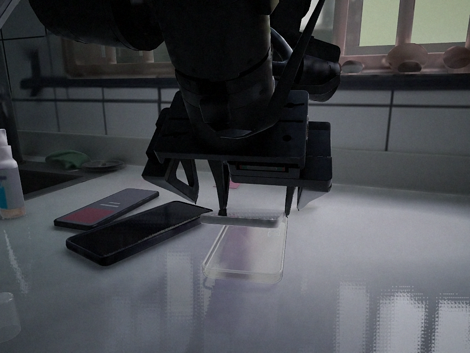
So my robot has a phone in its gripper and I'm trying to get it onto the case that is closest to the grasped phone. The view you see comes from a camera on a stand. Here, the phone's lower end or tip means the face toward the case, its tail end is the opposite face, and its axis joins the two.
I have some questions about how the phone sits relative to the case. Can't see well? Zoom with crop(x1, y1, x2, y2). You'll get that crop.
crop(120, 160, 290, 330)
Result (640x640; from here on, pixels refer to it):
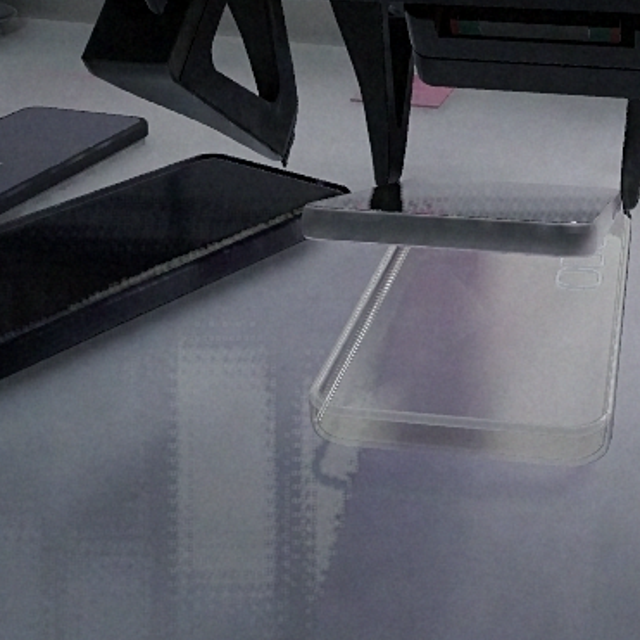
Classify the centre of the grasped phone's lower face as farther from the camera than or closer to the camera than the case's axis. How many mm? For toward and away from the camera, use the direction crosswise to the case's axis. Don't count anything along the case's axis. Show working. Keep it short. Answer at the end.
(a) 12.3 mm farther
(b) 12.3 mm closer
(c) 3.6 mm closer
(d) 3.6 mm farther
Lower end at [485, 226], case at [494, 287]
Gap along the axis ≈ 20.4 mm
Pushed straight on, it lands at [485, 292]
Its miss has a component of 5.2 px closer to the camera
Scale that way ≈ 1.45 px/mm
Offset = 5.2 / 1.45 = 3.6 mm
So: c
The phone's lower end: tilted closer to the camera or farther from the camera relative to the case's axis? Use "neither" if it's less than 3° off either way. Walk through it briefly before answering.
If it were straight, the phone would be seen about 68° from end-on
It's seen about 85° from end-on
Its tail end leans 85 - 68 = 17° farther from the camera, so its lower end points closer to the camera
So: Closer
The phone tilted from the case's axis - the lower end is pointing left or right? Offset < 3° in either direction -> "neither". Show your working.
Lower end at [485, 226]
10 mm back along its center line: [487, 191]
If it were straight, that would be at [485, 193]
The difference has a component of 1.4 px right
At about 3.52 px/mm, that's 1.4 / 3.52 = 0.4 mm
Its tail end leans asin(0.4 / 10) = 2° that way, so its lower end points left
So: neither
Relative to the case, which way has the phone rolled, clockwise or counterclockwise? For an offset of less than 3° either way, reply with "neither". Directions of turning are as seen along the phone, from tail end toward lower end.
neither
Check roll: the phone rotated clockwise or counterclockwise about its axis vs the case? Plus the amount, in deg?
Clockwise, 1°
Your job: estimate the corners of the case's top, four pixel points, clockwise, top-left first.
[417, 191], [633, 204], [612, 435], [295, 406]
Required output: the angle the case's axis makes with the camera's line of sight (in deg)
66°
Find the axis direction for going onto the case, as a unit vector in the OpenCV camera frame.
[0.01, 0.97, 0.25]
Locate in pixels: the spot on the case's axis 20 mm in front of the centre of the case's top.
[494, 223]
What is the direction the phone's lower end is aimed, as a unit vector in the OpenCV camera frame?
[-0.05, 1.00, -0.03]
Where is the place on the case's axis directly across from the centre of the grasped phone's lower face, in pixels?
[494, 222]
